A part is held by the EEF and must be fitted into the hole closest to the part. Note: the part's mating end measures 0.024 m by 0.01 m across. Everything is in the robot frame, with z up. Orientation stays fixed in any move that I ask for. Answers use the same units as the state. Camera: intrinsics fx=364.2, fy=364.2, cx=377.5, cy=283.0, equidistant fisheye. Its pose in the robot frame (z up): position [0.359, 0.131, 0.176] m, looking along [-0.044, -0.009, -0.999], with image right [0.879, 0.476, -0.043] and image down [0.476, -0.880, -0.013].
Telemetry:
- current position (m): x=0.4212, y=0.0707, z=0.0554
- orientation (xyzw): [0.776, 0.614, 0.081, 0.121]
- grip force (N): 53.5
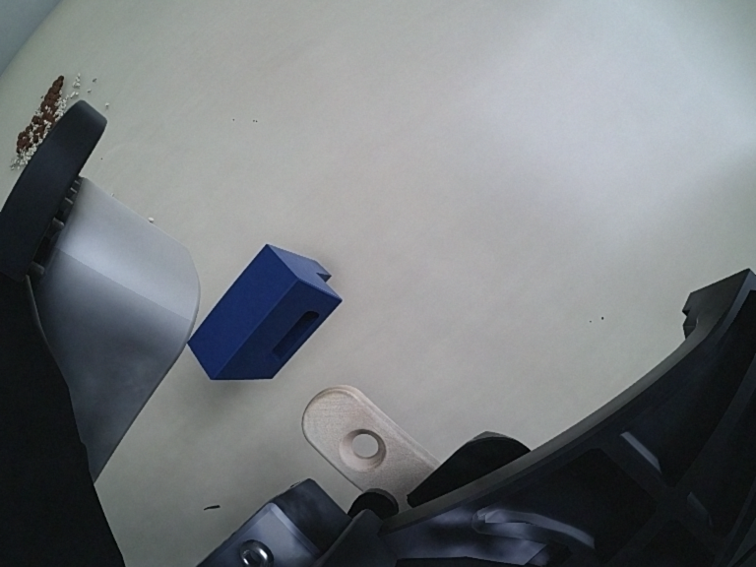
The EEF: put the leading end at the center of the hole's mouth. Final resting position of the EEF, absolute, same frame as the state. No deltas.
x=0.4042, y=0.0826, z=0.0474
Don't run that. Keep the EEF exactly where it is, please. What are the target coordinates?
x=0.4212, y=0.0707, z=0.0554
